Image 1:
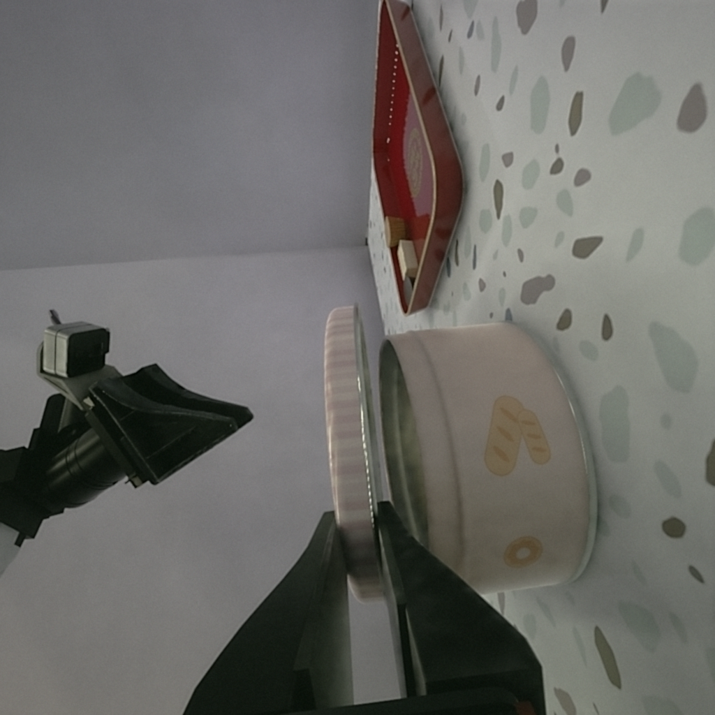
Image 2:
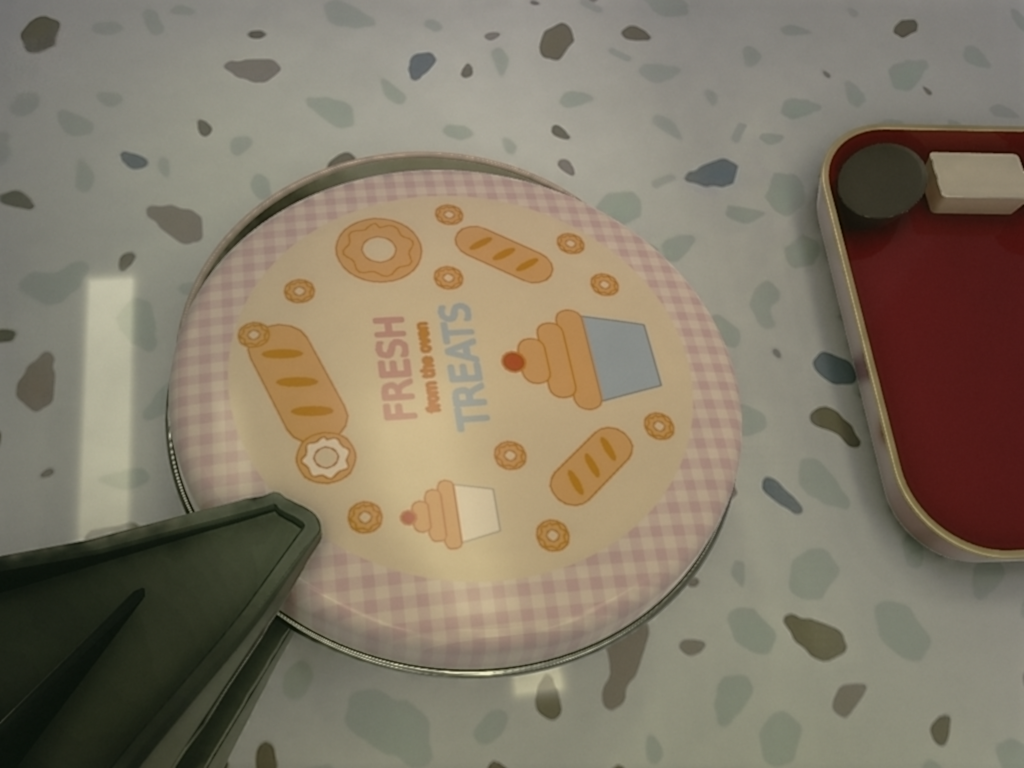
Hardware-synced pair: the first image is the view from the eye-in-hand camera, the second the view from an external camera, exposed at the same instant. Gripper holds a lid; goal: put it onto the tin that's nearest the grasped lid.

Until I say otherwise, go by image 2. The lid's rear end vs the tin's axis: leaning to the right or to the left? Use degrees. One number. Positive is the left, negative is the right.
-1
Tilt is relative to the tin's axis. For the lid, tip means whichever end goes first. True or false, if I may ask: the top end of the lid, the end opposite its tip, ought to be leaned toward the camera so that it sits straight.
True
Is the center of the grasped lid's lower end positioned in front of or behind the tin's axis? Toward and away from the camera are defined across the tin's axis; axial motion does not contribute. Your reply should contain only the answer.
In front
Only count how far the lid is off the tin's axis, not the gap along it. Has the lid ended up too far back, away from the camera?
No
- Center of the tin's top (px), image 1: [397, 458]
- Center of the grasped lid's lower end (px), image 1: [375, 442]
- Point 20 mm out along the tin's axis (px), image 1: [360, 462]
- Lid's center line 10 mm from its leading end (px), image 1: [355, 444]
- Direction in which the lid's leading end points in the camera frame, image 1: [0.99, -0.11, -0.05]
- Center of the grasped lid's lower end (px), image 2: [460, 403]
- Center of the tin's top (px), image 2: [434, 349]
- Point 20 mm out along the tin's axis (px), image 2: [438, 309]
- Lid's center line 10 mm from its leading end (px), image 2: [464, 380]
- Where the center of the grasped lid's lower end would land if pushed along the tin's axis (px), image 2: [457, 425]
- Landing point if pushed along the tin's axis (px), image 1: [400, 439]
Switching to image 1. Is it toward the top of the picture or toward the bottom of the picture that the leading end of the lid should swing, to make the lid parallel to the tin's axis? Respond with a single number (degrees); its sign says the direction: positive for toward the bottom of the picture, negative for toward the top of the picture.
-1
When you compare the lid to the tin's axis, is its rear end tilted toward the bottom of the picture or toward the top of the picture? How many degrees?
1 degree up
